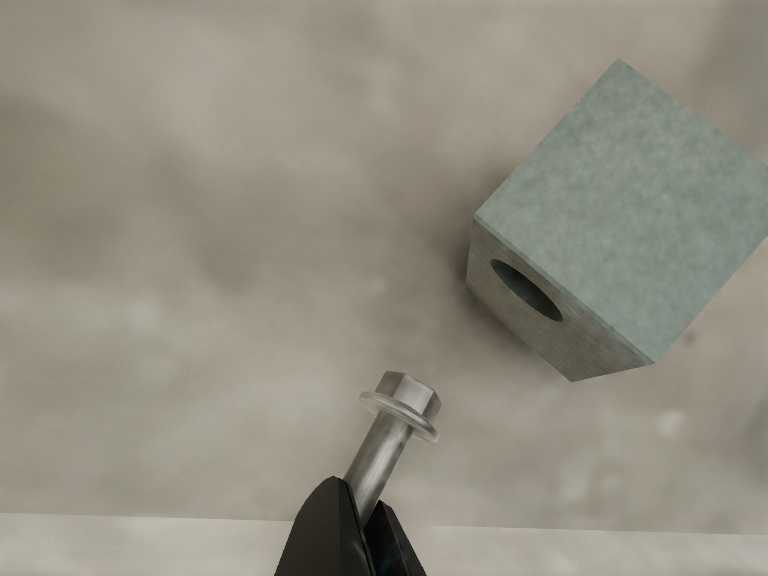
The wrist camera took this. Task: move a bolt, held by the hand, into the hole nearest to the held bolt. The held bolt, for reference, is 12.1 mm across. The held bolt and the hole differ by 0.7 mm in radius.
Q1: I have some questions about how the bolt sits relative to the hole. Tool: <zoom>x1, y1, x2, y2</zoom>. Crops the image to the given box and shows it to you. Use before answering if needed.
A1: <zoom>220, 100, 680, 560</zoom>
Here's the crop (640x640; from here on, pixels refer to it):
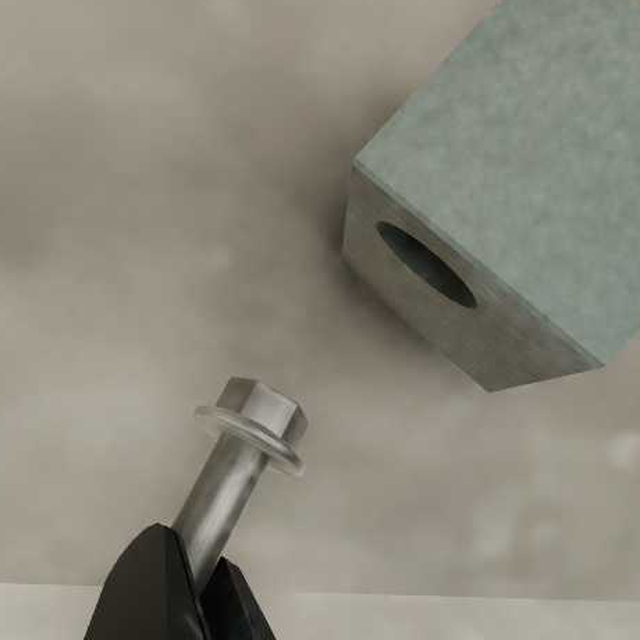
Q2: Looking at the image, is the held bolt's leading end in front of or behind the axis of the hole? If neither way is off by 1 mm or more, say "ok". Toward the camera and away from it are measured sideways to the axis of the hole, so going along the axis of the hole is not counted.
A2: in front
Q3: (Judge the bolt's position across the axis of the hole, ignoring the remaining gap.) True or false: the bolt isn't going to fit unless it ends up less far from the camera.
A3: False
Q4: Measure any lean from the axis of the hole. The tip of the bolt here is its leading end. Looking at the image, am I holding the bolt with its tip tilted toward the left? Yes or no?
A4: Yes
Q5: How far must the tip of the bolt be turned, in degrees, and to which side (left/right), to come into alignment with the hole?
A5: 13 degrees, right
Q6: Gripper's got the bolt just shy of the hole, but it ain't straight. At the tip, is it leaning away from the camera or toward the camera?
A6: Away
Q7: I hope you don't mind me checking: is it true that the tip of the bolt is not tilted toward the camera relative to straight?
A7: Yes
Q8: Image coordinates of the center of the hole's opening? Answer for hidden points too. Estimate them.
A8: (425, 265)
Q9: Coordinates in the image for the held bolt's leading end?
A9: (271, 397)
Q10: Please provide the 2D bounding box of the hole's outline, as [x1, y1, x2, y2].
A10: [376, 220, 477, 308]
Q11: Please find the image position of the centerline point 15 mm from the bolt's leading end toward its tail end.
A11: (196, 535)
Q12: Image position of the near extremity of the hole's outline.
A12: (436, 254)
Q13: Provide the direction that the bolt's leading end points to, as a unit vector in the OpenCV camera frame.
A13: [0.48, -0.81, 0.34]
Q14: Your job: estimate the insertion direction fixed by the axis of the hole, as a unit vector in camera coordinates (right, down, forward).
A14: [0.68, -0.73, 0.07]
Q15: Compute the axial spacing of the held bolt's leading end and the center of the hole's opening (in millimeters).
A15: 21 mm
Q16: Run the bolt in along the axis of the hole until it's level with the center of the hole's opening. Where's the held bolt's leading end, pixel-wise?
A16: (411, 242)
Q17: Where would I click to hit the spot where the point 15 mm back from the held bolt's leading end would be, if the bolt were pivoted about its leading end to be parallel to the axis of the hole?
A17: (168, 511)
